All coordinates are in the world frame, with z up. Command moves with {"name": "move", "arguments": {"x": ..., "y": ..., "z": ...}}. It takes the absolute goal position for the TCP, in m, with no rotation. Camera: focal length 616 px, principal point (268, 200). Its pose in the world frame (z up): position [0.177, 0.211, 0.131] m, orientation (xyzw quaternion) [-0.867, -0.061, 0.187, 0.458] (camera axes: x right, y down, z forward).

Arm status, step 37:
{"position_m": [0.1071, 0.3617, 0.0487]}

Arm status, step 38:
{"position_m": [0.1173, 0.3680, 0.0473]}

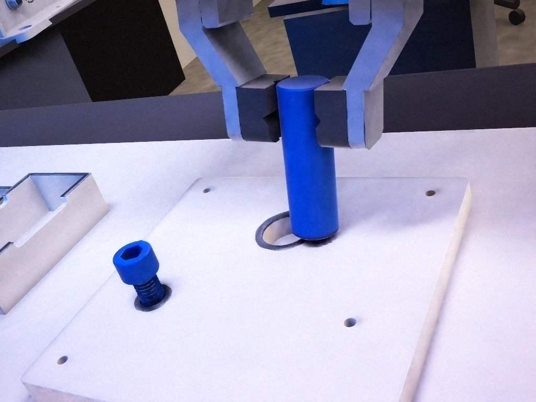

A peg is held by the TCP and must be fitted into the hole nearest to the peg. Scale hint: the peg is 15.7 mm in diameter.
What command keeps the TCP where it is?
{"name": "move", "arguments": {"x": 0.1173, "y": 0.3680, "z": 0.0473}}

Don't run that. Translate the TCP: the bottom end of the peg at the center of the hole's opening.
{"name": "move", "arguments": {"x": 0.1059, "y": 0.3710, "z": 0.0454}}

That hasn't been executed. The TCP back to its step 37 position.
{"name": "move", "arguments": {"x": 0.1071, "y": 0.3617, "z": 0.0487}}
